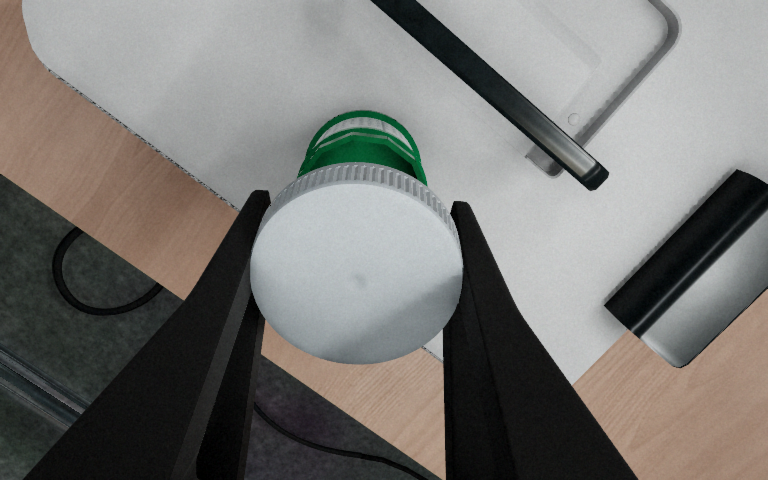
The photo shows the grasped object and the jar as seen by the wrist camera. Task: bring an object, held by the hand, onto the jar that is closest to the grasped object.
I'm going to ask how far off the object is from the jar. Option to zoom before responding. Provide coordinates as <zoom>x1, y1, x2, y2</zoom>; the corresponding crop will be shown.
<zoom>140, 10, 550, 420</zoom>
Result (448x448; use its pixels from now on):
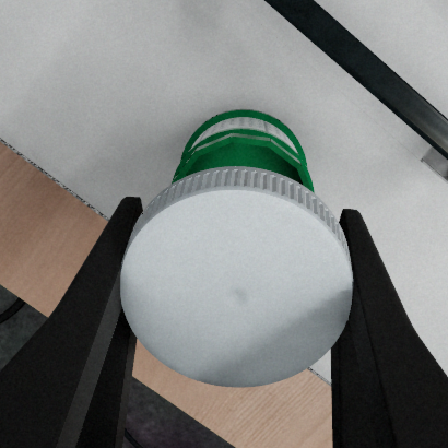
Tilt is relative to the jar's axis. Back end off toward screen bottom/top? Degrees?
Toward screen bottom, 12°
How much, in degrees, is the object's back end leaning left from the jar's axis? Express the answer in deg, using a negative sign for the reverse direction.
2
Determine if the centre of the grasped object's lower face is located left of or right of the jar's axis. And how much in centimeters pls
Left, 0.03 cm
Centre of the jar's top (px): (242, 210)
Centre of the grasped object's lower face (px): (238, 270)
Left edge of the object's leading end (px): (127, 269)
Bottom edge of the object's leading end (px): (240, 359)
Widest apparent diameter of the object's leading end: 223 px
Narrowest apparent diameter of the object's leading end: 192 px
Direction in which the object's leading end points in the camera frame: [0.01, -0.48, 0.88]
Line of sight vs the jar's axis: 13°
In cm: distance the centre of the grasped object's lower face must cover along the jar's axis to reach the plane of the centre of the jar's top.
Can't tell exactly from nearly end-on: probably 3.10 to 4.80 cm. A look from the side would settle it.
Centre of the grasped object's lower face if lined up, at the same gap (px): (239, 258)
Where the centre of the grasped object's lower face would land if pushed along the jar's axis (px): (241, 219)
